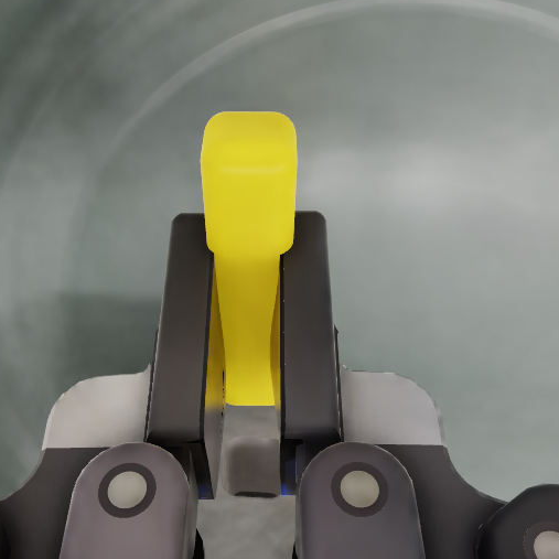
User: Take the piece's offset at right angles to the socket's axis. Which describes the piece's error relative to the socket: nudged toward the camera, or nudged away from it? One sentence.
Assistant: It's nudged away from the camera.
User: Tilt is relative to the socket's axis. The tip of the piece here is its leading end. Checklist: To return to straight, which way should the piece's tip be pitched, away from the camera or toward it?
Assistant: The tip should be pitched 5.4° away from the camera.
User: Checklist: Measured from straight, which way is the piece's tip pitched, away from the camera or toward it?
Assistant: The tip is pitched 5.4° toward the camera.
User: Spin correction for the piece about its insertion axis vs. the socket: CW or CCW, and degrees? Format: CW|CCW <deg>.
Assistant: CW 2.7
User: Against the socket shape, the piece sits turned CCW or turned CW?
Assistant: CCW
